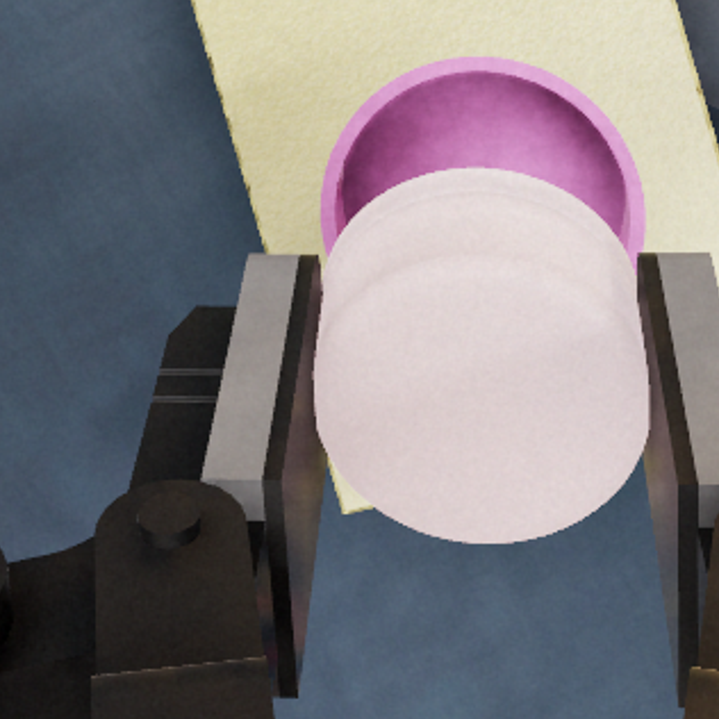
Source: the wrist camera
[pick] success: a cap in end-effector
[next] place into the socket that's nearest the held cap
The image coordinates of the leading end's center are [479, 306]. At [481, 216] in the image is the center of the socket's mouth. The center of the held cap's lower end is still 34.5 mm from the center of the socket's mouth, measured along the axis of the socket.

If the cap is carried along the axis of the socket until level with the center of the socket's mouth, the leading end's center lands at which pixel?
[483, 213]
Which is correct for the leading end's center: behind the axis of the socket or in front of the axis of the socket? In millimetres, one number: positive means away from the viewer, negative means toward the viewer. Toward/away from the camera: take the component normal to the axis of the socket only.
-0.3
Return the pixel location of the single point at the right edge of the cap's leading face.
[640, 317]
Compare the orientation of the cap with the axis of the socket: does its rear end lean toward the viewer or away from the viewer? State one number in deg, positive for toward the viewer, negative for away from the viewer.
-16
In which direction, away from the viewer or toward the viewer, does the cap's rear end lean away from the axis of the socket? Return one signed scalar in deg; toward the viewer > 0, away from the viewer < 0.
-16
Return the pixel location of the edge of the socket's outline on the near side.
[487, 71]
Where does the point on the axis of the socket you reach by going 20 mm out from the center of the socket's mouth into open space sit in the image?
[478, 266]
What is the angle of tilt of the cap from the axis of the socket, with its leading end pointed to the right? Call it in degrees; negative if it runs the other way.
-2
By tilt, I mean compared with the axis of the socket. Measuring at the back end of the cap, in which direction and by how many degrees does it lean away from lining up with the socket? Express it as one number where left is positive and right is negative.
-2°
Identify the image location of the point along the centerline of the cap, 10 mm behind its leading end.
[479, 365]
